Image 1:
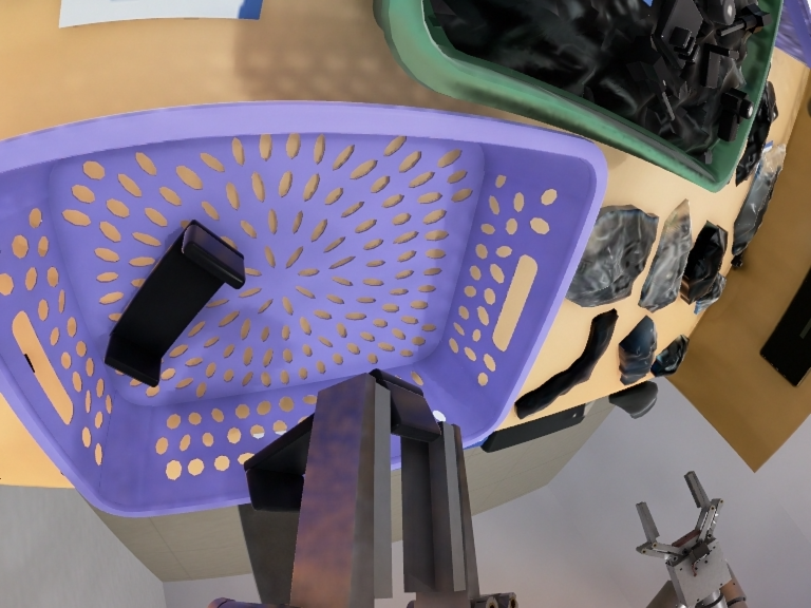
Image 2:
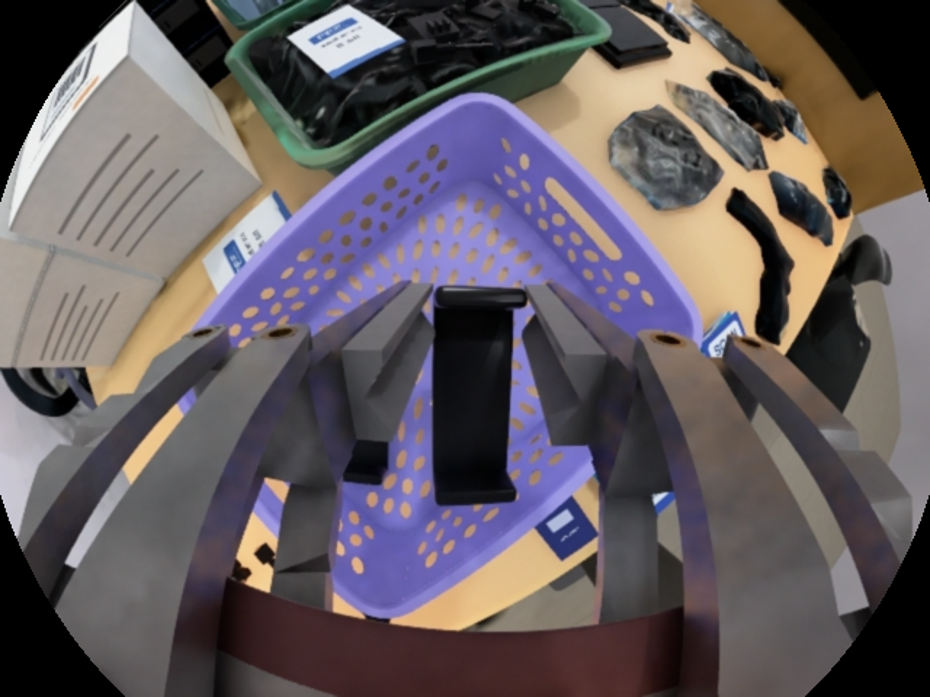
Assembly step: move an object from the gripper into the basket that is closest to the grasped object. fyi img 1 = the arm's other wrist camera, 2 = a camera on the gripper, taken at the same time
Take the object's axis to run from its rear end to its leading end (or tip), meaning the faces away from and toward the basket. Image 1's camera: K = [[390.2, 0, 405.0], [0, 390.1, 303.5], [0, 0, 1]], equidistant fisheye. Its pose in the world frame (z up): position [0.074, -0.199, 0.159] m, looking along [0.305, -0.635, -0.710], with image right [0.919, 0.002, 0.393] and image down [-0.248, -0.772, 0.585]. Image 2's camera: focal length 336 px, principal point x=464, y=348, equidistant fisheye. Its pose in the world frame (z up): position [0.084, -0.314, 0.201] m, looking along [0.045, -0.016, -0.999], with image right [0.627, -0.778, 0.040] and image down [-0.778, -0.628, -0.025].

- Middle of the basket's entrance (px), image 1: x=306, y=377
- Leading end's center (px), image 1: x=326, y=428
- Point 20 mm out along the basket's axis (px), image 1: x=320, y=421
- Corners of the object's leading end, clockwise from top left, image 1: x=240, y=462, x=375, y=365, x=422, y=386, x=293, y=470
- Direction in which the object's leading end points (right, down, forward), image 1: [-0.36, -0.69, 0.63]
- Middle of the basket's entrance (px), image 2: x=421, y=356
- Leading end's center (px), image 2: x=470, y=390
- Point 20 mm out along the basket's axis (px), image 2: x=416, y=356
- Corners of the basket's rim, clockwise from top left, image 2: x=169, y=375, x=482, y=91, x=704, y=332, x=380, y=619
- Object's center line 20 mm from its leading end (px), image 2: x=479, y=403
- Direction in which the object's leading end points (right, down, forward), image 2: [-0.12, -0.09, 0.99]
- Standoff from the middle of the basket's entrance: 8 mm
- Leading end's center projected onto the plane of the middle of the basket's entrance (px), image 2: x=469, y=388
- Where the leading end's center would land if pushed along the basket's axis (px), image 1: x=321, y=413

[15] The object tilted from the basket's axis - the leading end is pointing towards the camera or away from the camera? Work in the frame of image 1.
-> Towards

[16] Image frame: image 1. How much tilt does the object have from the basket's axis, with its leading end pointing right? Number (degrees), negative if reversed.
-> 2

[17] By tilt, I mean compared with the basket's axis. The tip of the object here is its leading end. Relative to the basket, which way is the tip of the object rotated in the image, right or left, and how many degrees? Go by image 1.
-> Right, 2 degrees

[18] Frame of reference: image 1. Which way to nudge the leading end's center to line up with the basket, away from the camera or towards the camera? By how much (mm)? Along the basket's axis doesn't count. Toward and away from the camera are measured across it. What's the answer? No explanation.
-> Towards, 24 mm

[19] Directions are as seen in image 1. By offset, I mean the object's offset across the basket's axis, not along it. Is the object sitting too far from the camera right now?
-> Yes

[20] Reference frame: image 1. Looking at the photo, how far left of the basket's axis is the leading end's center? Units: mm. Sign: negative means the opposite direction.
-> -1

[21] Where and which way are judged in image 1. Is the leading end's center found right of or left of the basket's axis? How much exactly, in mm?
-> Right, 1 mm

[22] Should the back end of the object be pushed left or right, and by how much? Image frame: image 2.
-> Left, 5°

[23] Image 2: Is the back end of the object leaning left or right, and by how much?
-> Right, 5°
